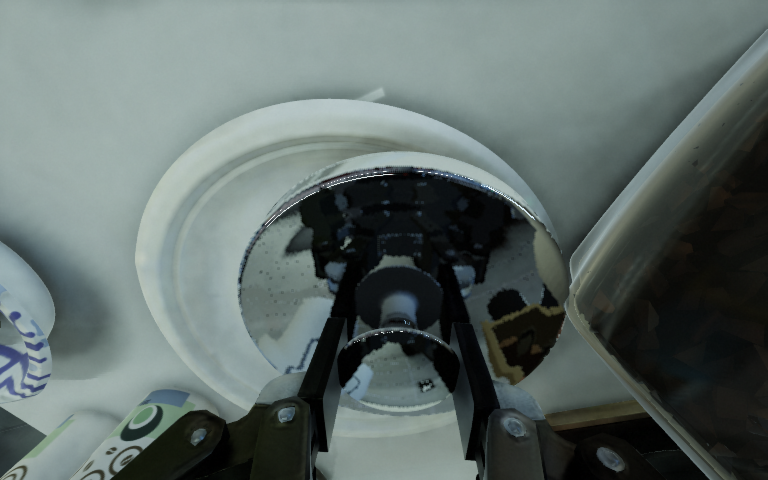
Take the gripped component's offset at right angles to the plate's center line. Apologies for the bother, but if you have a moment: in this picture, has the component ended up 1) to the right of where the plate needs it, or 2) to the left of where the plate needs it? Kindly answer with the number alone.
1
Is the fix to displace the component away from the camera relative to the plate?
Yes
